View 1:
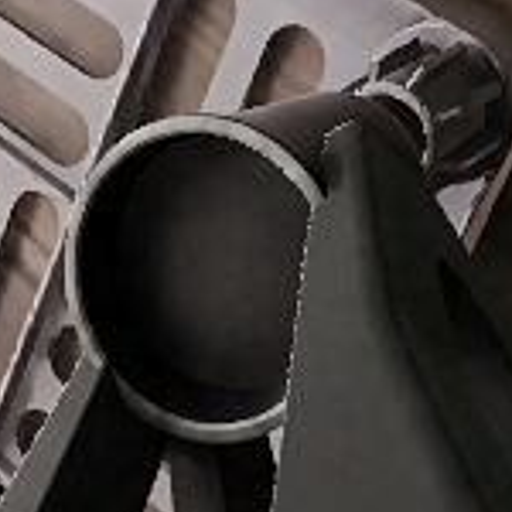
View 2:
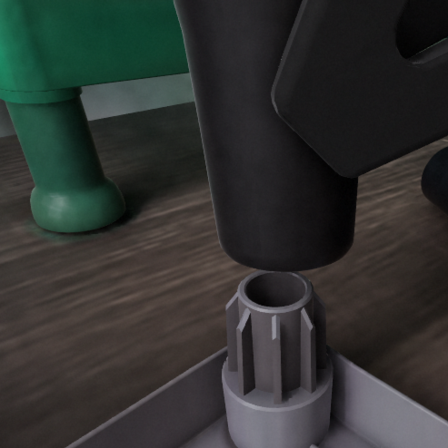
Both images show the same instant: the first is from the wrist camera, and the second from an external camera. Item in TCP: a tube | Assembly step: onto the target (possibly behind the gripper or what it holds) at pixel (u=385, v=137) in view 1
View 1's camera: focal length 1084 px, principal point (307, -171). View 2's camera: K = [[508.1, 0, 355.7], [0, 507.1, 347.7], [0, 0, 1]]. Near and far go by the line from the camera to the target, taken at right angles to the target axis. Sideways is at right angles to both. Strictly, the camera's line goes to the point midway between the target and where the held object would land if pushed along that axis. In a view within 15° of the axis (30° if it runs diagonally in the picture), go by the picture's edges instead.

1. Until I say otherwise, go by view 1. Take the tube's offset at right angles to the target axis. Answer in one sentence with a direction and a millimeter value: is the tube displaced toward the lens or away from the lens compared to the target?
It is displaced 3.2 mm away from the lens.
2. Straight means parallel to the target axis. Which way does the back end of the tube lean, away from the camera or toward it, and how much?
Toward the camera, 7.8 degrees.
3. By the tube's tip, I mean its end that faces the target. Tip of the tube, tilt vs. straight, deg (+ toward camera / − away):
-7.8°
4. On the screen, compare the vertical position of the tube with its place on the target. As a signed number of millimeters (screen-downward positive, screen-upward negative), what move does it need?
-1.8 mm
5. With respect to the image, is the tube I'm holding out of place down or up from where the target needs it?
down
